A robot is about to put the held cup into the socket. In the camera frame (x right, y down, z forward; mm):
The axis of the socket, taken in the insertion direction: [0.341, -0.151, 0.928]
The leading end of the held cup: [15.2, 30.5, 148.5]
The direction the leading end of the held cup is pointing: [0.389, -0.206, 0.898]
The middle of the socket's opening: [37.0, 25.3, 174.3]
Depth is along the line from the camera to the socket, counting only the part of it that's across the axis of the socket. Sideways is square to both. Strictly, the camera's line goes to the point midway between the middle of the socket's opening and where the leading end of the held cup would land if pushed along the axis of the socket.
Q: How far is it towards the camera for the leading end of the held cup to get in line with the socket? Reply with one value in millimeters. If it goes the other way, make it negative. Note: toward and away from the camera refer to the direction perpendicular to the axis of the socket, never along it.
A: +6.2
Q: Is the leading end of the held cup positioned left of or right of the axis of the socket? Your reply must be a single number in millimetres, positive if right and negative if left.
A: -9.8
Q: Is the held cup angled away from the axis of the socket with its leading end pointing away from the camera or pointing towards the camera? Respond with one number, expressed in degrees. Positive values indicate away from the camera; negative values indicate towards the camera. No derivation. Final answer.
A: -4
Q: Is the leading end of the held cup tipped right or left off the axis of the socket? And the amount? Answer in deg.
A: 1 deg right
